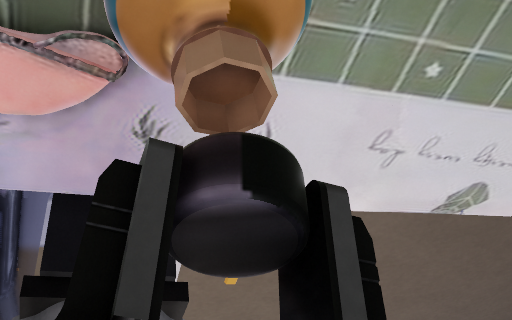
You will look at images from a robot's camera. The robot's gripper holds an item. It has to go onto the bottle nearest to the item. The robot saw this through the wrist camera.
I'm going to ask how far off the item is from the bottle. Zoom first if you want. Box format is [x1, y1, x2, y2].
[120, 10, 420, 310]
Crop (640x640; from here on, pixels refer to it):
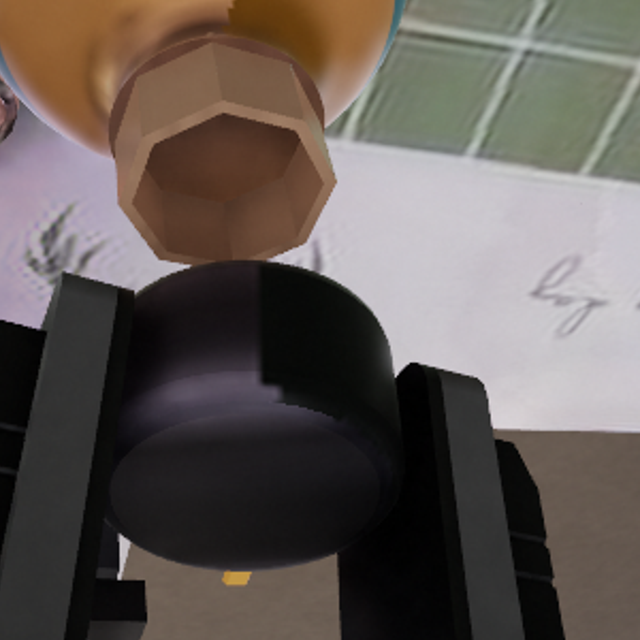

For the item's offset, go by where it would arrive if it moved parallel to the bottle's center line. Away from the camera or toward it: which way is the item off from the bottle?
away

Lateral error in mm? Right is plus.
-0.8 mm

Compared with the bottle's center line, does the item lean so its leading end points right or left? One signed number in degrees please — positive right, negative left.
6.3

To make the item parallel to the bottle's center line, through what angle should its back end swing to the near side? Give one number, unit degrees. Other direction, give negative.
0.0
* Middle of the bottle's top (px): (227, 193)
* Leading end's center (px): (245, 354)
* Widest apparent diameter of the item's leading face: 286 px
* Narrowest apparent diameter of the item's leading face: 191 px
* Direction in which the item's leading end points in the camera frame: [-0.03, -0.72, 0.69]
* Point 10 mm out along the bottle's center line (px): (237, 253)
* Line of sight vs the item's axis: 48.0 degrees
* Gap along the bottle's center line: 20.0 mm
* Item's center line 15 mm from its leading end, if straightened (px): (263, 471)
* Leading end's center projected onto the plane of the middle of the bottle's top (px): (225, 228)
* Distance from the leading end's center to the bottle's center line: 5.1 mm
